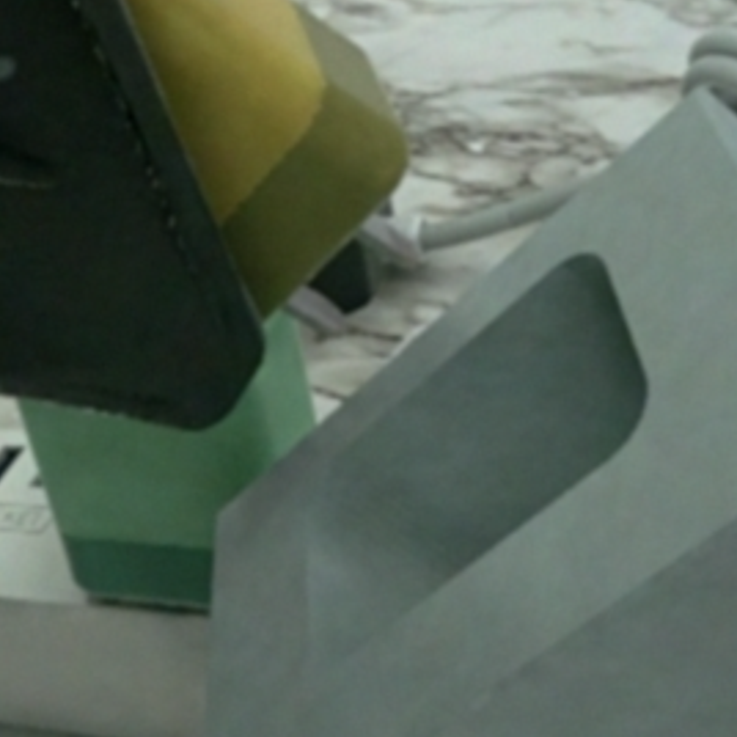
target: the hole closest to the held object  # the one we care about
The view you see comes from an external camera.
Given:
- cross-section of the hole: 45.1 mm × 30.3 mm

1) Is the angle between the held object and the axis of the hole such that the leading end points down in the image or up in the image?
up
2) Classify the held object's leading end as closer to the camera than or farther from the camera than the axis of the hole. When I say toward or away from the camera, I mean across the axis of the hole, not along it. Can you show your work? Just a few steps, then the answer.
Leading end at [377, 291], hole at [453, 456]
Gap along the axis ≈ 4.9 mm
Pushed straight in, it lands at [407, 313]
Its miss has a component of 119.8 px farther from the camera
Scale that way ≈ 4.32 px/mm
Offset = 119.8 / 4.32 = 27.7 mm
=> farther
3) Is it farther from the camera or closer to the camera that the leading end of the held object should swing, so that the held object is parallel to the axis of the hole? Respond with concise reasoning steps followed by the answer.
If it were straight, the held object would be seen about 66° from end-on
It's seen about 55° from end-on
Its rear end leans 66 - 55 = 11° closer to the camera, so its leading end points farther from the camera
=> closer
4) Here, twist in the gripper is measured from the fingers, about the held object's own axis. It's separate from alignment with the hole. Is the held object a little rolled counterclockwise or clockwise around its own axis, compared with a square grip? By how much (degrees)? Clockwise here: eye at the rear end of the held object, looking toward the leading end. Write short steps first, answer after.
Across its leading end, its midline runs from [337, 330] to [418, 251]
Square in the fingers, that would run from [338, 333] to [416, 248]
So it's rolled about 6° clockwise
=> 6° clockwise
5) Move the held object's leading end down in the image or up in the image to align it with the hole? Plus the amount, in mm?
9.8 mm down
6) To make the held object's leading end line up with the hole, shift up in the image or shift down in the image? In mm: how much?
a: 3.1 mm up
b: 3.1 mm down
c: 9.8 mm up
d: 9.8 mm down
d
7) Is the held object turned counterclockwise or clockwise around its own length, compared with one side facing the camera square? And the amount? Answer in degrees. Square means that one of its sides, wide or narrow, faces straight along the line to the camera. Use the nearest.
24° clockwise
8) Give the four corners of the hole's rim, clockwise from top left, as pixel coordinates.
[305, 482], [594, 231], [662, 419], [309, 687]
